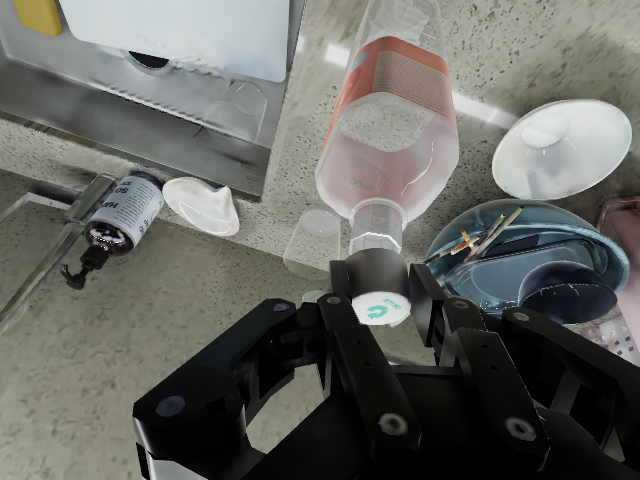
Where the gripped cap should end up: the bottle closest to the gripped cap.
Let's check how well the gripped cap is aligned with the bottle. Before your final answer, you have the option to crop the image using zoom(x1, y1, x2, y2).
zoom(320, 190, 450, 320)
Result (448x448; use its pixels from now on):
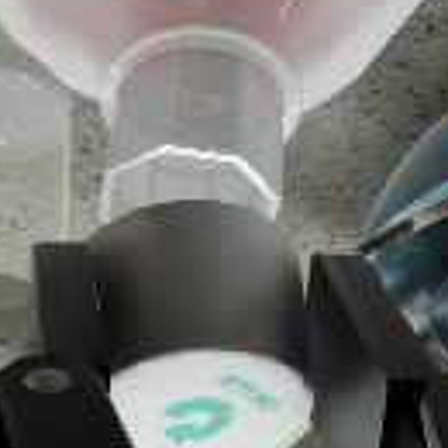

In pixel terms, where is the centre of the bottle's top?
[187, 207]

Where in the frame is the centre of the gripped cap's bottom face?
[183, 272]

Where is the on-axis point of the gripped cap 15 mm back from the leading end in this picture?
[192, 359]

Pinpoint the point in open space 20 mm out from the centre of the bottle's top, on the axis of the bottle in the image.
[176, 317]

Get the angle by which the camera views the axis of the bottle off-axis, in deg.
50.4 deg

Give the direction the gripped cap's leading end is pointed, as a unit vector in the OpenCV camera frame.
[0.02, -0.74, 0.67]

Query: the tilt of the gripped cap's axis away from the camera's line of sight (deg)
52.7 deg

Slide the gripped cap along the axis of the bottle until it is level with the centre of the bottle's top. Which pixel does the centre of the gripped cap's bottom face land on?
[189, 209]

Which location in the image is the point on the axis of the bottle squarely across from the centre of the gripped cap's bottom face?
[181, 270]

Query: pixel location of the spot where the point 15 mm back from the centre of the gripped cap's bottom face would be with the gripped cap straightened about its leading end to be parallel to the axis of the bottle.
[175, 360]

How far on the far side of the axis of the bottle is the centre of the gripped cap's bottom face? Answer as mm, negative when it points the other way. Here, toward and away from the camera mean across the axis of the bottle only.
0

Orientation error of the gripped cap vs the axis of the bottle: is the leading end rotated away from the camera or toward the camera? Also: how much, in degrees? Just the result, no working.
Away, 1.3 deg
